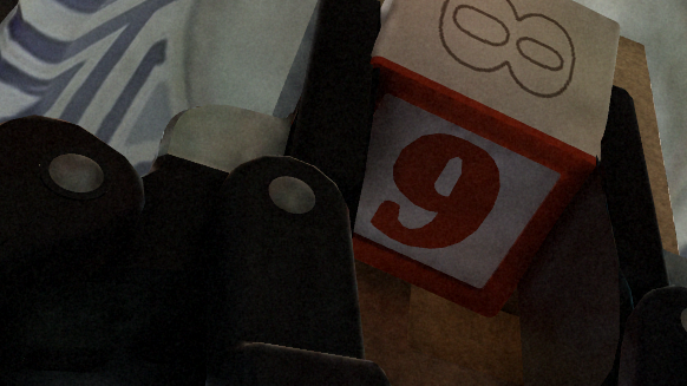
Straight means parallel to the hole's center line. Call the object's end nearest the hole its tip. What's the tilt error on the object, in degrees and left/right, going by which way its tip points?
1.7° left
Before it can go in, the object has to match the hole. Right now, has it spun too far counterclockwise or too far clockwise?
clockwise
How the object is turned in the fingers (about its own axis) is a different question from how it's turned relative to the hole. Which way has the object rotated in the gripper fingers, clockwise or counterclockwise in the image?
Clockwise
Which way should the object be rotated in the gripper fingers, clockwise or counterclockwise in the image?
Counterclockwise
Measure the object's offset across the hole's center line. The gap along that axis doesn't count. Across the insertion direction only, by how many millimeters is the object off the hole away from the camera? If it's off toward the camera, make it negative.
+0.9 mm
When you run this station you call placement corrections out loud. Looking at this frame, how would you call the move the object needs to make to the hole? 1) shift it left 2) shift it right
2
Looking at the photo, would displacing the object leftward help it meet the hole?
No
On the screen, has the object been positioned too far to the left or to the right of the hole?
It has been positioned too far to the left.
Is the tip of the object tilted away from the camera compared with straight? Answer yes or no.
yes
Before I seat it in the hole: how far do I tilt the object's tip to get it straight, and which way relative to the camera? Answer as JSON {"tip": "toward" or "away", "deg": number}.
{"tip": "toward", "deg": 4.6}
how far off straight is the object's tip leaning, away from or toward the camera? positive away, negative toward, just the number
+4.6°
